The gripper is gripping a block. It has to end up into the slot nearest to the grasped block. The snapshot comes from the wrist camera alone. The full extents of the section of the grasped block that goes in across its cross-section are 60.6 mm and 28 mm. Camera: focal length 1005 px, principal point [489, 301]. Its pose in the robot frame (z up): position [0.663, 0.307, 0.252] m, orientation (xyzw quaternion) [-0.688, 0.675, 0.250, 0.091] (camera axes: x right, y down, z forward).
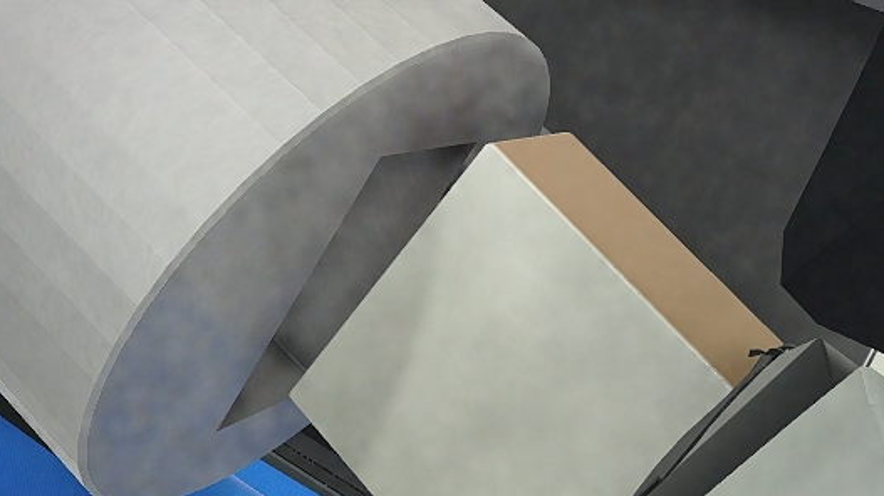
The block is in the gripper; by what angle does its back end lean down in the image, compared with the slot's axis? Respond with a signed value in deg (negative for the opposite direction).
5
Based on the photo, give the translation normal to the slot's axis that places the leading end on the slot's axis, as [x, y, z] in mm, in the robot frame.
[-11.7, 9.2, -0.2]
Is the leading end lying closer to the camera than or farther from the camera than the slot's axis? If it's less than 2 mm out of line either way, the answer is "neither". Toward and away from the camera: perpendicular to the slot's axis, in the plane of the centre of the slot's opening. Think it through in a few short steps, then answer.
Leading end at [425, 264], slot at [345, 288]
Gap along the axis ≈ 10.3 mm
Pushed straight in, it lands at [383, 225]
Its miss has a component of 15.5 px closer to the camera
Scale that way ≈ 1.96 px/mm
Offset = 15.5 / 1.96 = 7.9 mm
=> closer
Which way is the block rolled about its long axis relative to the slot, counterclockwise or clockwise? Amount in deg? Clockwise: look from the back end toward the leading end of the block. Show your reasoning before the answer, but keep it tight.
Across its leading end, its midline runs from [336, 373] to [531, 134]
Matched to the slot, that would run from [335, 373] to [532, 134]
So it's rolled about 0°
=> 0°
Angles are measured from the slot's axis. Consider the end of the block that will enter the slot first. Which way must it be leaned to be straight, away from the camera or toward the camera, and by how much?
Away from the camera, 2°
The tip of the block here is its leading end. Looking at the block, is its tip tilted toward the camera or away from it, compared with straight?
toward
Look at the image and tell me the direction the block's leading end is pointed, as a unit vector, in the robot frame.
[0.69, 0.72, -0.02]
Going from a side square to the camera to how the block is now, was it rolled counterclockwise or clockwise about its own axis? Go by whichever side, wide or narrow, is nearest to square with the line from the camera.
counterclockwise
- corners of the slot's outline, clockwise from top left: [380, 156], [476, 141], [319, 384], [215, 432]
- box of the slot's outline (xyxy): [215, 141, 476, 432]
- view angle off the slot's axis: 70°
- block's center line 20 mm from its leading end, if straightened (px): [510, 343]
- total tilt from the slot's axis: 5°
